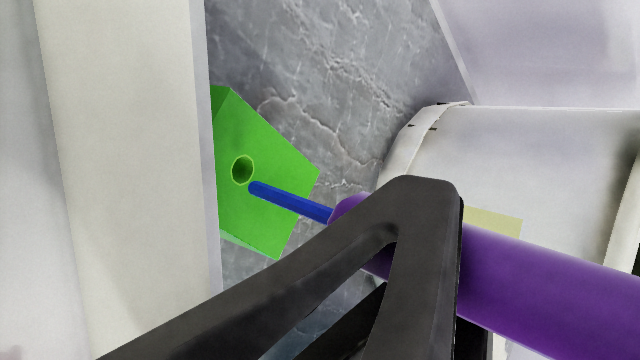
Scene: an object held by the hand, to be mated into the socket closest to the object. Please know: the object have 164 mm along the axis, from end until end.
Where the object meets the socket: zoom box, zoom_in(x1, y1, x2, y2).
zoom_in(170, 70, 340, 240)
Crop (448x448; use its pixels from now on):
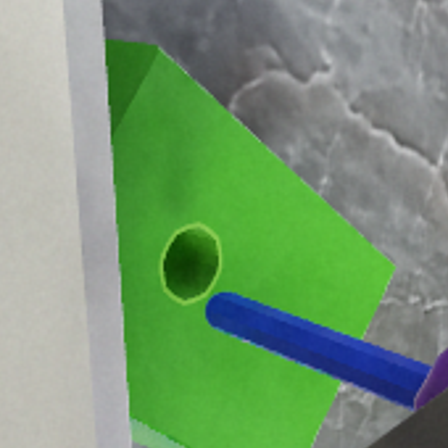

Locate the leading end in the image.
[213, 307]

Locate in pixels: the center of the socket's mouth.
[191, 263]

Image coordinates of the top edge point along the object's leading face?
[219, 289]

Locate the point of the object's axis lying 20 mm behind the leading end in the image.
[312, 345]

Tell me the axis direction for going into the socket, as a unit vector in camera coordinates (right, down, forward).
[-0.77, -0.19, 0.61]

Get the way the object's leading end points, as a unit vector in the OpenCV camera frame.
[-0.66, -0.21, 0.72]

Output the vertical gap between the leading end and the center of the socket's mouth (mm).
11

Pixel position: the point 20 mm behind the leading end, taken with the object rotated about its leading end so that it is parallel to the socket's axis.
[330, 341]

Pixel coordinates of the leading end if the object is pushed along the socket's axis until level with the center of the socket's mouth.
[159, 291]

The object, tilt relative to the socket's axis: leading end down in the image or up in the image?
up

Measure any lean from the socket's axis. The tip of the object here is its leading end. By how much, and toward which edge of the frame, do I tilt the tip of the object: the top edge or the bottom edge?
3° toward the bottom edge

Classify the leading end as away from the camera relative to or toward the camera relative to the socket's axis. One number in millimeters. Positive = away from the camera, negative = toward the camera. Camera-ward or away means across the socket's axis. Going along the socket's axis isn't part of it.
-4

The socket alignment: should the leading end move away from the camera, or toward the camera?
away

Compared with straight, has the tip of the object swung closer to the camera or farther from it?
farther

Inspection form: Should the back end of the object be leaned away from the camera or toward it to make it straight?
The back end should be leaned 8° away from the camera.
